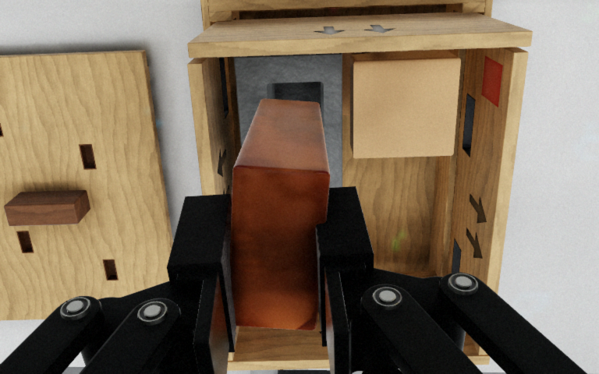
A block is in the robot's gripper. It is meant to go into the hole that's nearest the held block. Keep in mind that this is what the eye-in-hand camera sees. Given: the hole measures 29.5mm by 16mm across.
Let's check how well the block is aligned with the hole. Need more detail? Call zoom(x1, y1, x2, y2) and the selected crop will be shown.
zoom(120, 0, 430, 310)
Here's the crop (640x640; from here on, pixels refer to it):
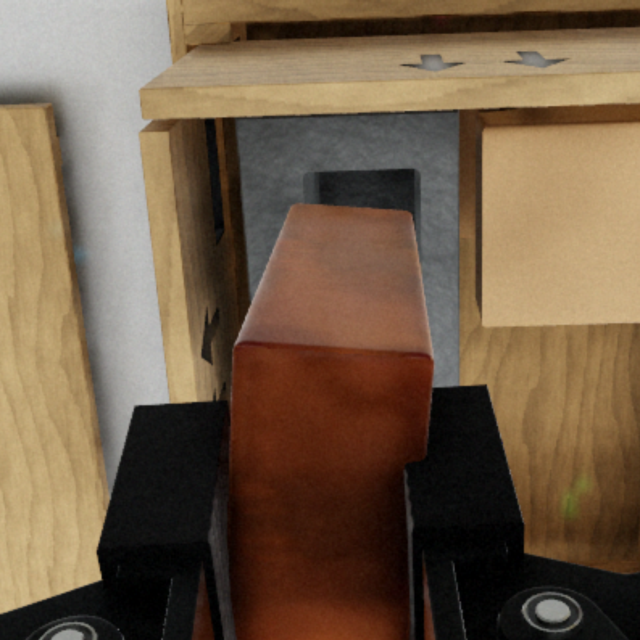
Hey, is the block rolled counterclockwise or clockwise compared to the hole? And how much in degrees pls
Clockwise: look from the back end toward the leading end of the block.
6° clockwise
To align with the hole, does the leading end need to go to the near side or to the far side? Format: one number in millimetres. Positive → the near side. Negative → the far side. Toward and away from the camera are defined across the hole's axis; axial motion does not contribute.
0
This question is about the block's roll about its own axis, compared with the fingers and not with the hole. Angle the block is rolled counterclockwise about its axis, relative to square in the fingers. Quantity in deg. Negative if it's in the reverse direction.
-7
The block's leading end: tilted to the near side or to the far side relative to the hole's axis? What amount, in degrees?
4° to the far side
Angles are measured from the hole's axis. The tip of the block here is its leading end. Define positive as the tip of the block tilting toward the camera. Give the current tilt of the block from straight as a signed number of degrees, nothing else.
-4
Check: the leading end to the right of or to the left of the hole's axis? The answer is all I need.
Left
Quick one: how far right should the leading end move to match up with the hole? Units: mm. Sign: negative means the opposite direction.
2
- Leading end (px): (344, 317)
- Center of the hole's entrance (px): (365, 274)
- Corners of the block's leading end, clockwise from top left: (290, 201), (413, 209), (395, 425), (280, 418)
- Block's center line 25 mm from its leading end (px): (338, 382)
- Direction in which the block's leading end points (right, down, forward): [0.01, -0.33, 0.94]
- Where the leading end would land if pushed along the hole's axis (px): (348, 275)
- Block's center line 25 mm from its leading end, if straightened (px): (337, 395)
